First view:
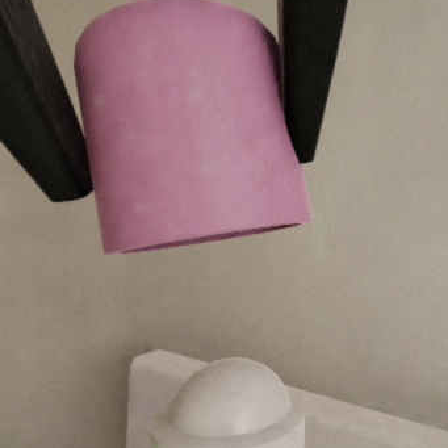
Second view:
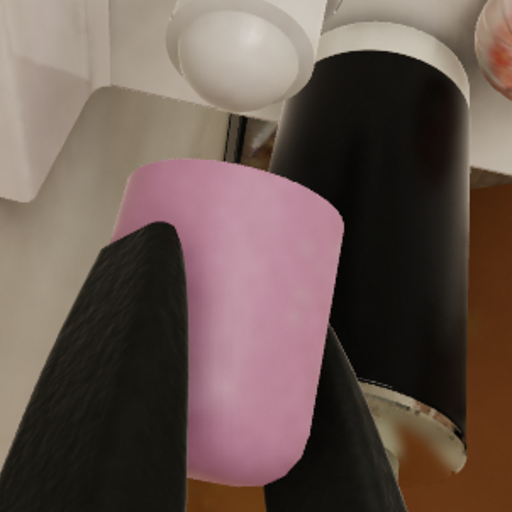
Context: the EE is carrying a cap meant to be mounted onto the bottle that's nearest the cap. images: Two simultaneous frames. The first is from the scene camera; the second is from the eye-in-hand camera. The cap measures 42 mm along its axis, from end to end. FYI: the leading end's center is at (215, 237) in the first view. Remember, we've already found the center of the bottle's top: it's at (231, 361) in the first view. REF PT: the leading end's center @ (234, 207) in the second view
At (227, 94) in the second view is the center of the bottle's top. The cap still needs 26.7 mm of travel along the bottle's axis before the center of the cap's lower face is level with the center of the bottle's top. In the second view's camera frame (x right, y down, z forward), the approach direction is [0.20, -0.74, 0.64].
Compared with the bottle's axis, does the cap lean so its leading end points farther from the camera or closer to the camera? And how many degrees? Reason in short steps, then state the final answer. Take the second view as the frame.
If it were straight, the cap would be seen about 56° from end-on
It's seen about 69° from end-on
Its back end leans 69 - 56 = 13° farther from the camera, so its leading end points closer to the camera
=> closer, 13 deg

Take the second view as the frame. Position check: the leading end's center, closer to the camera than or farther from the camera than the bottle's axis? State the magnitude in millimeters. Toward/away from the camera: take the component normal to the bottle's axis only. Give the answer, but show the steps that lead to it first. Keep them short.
The second view: leading end at (234, 207), bottle at (227, 94)
The first view: leading end at (215, 237), bottle at (231, 361)
Let g be the gap along the axis, d the offset away from the second view's camera, and s the offset to the right in the second view
s ≈ 6.5 mm
In the second view it looks 17.9 mm out along the axis: 0.74 g + 0.67 d - 0.02 s = 17.9
In the first view it looks -3.1 mm across the axis (right is positive): -0.65 d - 0.76 s = -3.1
Solving: g = 26.9 mm, d = -2.8 mm
=> closer, 2.8 mm
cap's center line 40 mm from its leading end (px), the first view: (179, 29)
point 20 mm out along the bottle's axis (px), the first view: (232, 266)
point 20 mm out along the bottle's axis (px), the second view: (204, 176)
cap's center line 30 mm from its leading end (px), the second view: (193, 390)
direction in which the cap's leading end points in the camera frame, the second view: [0.21, -0.88, 0.43]
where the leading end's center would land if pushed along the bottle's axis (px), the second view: (262, 93)
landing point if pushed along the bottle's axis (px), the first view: (214, 374)
